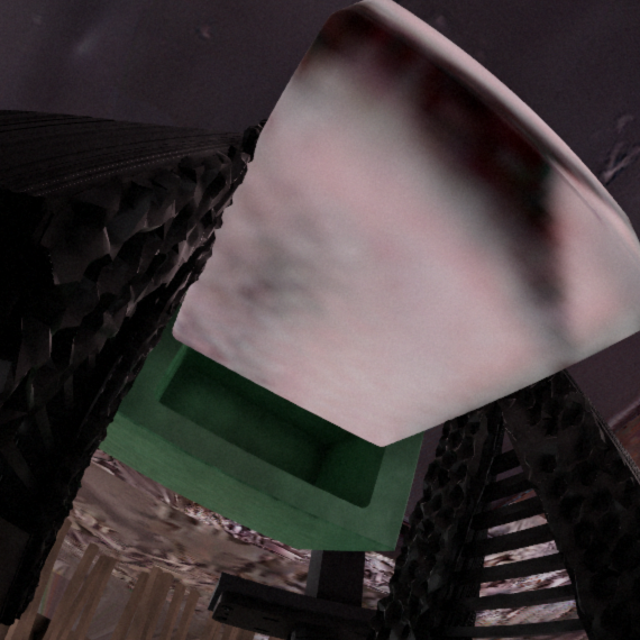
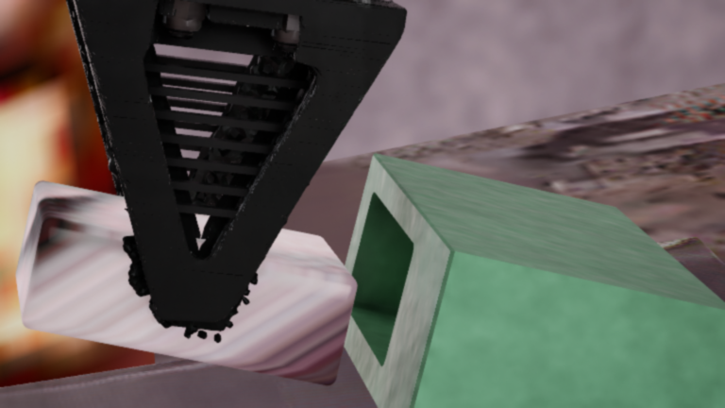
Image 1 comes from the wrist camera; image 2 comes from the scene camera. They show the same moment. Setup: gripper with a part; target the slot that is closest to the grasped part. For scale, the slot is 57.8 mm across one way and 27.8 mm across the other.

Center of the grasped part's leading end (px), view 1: (297, 355)
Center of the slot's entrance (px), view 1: (286, 409)
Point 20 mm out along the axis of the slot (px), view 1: (325, 381)
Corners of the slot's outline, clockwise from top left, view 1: (208, 304), (394, 416), (367, 510), (150, 397)
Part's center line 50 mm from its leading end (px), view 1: (450, 216)
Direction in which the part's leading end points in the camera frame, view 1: [-0.48, 0.40, 0.78]
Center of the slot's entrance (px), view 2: (377, 275)
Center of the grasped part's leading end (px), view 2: (330, 309)
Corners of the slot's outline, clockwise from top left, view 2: (373, 190), (415, 245), (382, 369), (344, 303)
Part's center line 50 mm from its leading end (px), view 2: (109, 266)
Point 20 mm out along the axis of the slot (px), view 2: (291, 257)
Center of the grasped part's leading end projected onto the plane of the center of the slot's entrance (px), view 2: (371, 318)
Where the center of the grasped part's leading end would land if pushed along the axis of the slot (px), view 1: (281, 370)
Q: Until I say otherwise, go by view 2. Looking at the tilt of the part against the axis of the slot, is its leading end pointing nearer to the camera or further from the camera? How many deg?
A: Nearer, 1 degree
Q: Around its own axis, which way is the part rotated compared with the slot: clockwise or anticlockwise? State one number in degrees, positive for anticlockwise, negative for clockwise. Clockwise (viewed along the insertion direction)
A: +3
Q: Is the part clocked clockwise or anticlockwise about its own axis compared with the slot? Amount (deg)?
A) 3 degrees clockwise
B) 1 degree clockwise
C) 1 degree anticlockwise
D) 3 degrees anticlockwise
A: D
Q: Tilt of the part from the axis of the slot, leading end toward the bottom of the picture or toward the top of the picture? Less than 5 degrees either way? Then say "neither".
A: neither
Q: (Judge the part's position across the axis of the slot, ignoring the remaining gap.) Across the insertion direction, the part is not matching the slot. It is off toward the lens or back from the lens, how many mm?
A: Toward the lens, 3.1 mm.
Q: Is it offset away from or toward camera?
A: Toward
